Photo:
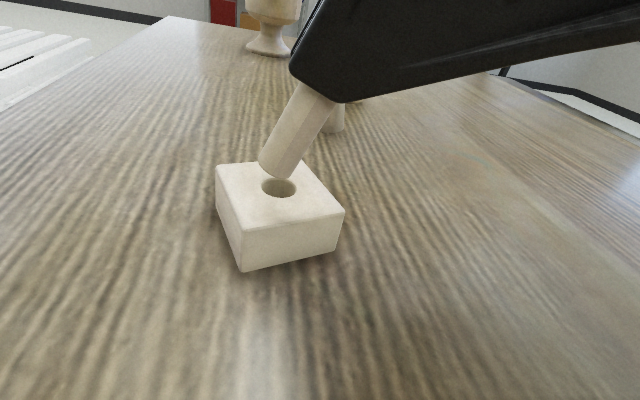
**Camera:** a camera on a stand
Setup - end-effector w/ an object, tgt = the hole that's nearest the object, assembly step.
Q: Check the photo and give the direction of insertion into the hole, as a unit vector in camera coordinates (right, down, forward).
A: [-0.18, 0.81, 0.56]
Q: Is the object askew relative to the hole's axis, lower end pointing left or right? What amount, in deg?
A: left, 22°
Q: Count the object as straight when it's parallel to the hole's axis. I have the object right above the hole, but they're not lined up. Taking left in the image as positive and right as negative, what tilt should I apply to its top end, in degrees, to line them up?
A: 22°
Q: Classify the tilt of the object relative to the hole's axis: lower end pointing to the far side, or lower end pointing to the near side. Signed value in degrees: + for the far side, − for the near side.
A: 0
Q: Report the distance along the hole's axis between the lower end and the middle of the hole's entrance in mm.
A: 11.1 mm
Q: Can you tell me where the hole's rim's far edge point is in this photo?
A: (280,177)
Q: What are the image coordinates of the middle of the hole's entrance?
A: (279,186)
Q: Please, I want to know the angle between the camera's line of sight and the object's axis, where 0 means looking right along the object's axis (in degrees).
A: 62°
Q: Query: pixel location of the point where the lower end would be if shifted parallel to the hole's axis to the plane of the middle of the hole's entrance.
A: (269,204)
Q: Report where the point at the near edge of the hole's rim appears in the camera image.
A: (278,196)
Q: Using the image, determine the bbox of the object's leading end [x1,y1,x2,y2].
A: [256, 155, 289, 180]
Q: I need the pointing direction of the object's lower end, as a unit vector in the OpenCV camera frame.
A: [-0.53, 0.71, 0.47]
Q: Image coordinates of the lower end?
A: (273,167)
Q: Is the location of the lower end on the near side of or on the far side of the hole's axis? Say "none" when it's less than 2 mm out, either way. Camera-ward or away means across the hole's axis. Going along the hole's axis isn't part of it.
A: near side
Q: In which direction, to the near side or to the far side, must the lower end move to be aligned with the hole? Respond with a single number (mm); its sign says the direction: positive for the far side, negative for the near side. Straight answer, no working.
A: 9.2
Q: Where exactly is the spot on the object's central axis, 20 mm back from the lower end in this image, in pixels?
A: (317,95)
